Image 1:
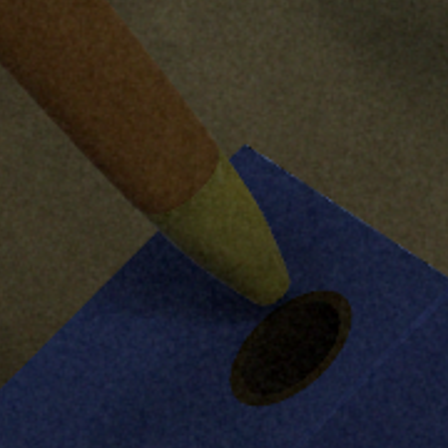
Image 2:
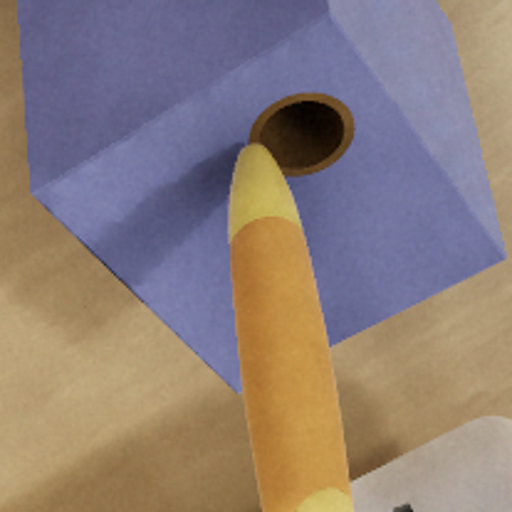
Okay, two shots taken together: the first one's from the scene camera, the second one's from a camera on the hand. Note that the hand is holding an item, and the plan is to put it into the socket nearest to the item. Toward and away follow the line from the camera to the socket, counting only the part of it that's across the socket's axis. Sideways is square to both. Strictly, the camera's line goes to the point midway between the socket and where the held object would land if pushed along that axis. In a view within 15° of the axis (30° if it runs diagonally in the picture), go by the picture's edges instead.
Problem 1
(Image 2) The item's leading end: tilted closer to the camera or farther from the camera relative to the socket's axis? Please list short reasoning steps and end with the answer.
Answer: Leading end at [253, 155]
50 mm back along its center line: [298, 456]
If it were straight, that would be at [301, 464]
The difference has a component of 8.8 px closer to the camera
At about 5.25 px/mm, that's 8.8 / 5.25 = 1.7 mm
Its rear end leans asin(1.7 / 50) = 2° that way, so its leading end points farther from the camera
Answer: farther
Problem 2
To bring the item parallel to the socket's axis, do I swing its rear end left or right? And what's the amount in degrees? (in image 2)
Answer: 0°
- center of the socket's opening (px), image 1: [290, 347]
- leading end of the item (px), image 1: [273, 290]
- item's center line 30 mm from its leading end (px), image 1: [89, 73]
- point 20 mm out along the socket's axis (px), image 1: [163, 209]
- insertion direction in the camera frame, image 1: [0.51, 0.65, 0.56]
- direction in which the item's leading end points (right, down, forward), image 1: [0.49, 0.67, 0.57]
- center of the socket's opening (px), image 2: [301, 135]
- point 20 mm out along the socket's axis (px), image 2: [321, 250]
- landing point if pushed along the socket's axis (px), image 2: [251, 143]
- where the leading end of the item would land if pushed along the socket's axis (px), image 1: [286, 304]
